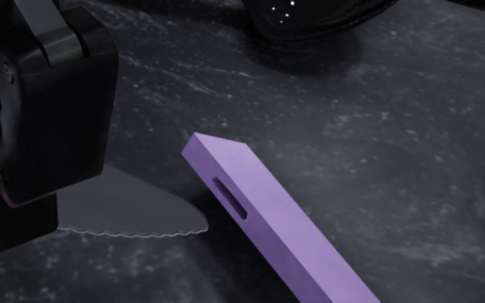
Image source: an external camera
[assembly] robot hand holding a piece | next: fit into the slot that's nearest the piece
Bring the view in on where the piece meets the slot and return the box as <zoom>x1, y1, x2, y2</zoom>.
<zoom>0, 23, 280, 303</zoom>
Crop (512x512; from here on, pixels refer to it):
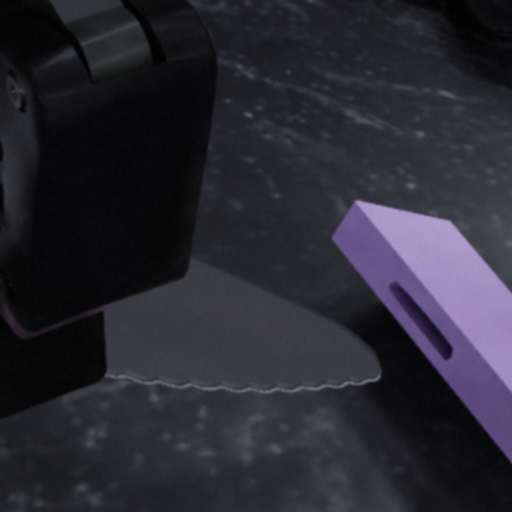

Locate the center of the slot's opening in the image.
(420, 319)

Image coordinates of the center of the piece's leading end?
(374, 352)

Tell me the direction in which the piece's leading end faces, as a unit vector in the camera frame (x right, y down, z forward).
[0.68, 0.14, 0.72]

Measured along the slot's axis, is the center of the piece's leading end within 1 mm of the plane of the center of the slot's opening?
no

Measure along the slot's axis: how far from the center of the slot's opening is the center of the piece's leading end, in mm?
9 mm

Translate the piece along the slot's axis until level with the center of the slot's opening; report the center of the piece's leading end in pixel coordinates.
(403, 357)

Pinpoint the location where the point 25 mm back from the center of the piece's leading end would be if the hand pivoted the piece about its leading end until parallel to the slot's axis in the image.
(286, 338)

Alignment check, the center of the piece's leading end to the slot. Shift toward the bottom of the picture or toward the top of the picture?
up

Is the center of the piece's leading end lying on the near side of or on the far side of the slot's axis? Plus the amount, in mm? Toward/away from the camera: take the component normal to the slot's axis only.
far side, 3 mm

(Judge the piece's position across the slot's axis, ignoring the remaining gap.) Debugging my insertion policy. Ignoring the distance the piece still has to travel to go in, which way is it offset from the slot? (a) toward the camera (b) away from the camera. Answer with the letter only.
b

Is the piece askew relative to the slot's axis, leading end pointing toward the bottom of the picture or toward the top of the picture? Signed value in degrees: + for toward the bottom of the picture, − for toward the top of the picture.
0
